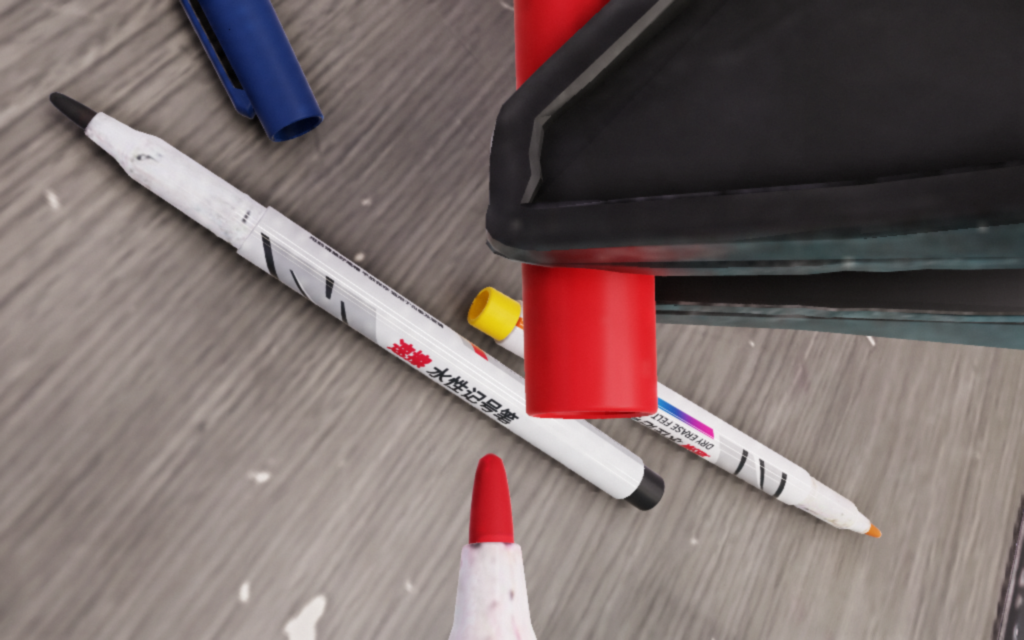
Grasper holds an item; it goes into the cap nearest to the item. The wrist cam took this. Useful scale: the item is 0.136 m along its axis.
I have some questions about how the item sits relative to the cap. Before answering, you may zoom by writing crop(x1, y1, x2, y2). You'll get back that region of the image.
crop(240, 150, 730, 640)
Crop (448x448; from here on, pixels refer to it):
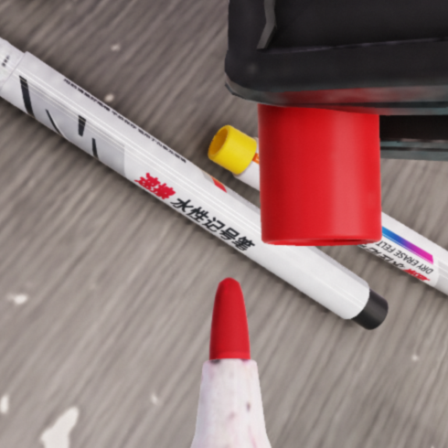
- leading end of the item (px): [229, 278]
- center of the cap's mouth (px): [321, 242]
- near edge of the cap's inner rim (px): [324, 239]
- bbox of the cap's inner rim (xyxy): [270, 239, 372, 245]
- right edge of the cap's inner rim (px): [372, 242]
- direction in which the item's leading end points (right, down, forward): [-0.02, -0.92, 0.40]
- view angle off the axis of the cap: 86.5 deg
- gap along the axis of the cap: 3.1 mm
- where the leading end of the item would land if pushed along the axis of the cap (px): [229, 242]
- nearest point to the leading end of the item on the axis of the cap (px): [322, 277]
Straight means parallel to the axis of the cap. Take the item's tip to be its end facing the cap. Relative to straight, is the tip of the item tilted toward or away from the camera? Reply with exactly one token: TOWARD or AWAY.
AWAY
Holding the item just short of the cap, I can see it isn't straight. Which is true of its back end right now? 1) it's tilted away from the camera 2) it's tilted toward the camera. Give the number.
2
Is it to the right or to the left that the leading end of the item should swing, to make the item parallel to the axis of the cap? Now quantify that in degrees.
1.3 deg right
